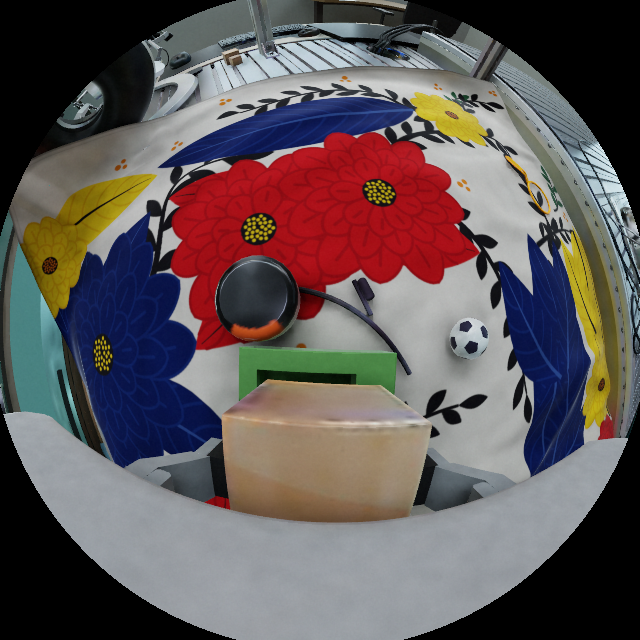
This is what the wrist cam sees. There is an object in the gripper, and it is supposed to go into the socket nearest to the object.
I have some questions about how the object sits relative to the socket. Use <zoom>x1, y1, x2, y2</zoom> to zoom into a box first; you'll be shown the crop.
<zoom>210, 290, 470, 550</zoom>
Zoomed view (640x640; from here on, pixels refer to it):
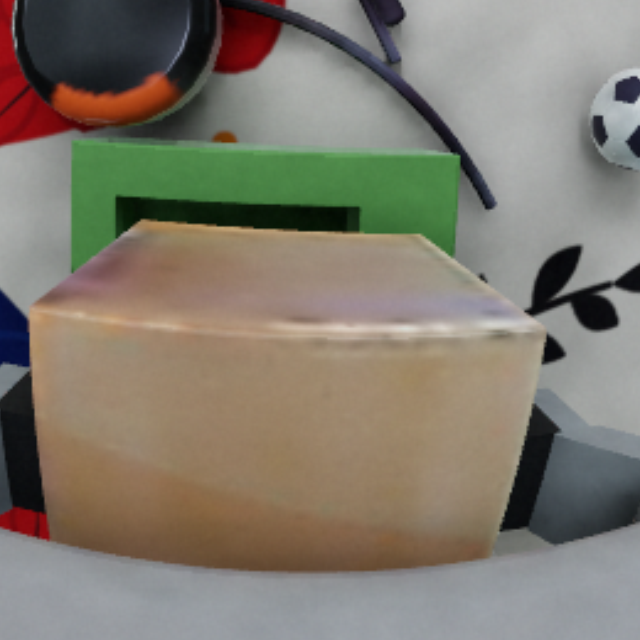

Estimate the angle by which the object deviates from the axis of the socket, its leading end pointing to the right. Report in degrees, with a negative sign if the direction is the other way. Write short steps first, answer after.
Leading end at (273, 360)
50 mm back along its center line: (275, 504)
If it were straight, that would be at (279, 503)
The difference has a component of 3.5 px to the left
At about 7.53 px/mm, that's 3.5 / 7.53 = 0.5 mm
Its tail end leans asin(0.5 / 50) = 1° that way, so its leading end points to the right
Answer: 1

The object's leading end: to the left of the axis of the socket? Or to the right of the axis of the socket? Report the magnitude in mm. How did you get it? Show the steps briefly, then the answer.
Leading end at (273, 360), socket at (233, 320)
Gap along the axis ≈ 26.9 mm
Pushed straight in, it lands at (271, 318)
Its miss has a component of 38.5 px to the right
Scale that way ≈ 3.86 px/mm
Offset = 38.5 / 3.86 = 10.0 mm
Answer: Right, 10.0 mm

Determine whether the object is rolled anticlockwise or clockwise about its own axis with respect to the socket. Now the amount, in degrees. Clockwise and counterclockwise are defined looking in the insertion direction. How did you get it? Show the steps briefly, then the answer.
Across its leading end, its midline runs from (137, 348) to (407, 361)
Matched to the socket, that would run from (137, 350) to (408, 359)
So it's rolled about 1° clockwise
Answer: Clockwise, 1°

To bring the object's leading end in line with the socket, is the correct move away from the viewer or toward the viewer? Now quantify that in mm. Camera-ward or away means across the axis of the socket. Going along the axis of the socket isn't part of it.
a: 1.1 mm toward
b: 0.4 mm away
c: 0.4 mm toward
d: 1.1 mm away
d

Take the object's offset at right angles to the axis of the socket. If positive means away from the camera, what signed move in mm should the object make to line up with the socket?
+1.1 mm

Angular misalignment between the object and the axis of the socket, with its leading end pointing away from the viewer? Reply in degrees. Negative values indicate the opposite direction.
0
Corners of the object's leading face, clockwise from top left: (140, 218), (422, 233), (391, 468), (139, 456)
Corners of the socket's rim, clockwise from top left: (115, 195), (360, 206), (344, 423), (118, 411)
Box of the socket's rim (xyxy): [115, 195, 360, 423]
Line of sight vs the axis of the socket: 21°
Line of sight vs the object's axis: 25°
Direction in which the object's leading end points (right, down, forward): [0.00, 0.08, 1.00]
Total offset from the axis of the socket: 10.0 mm
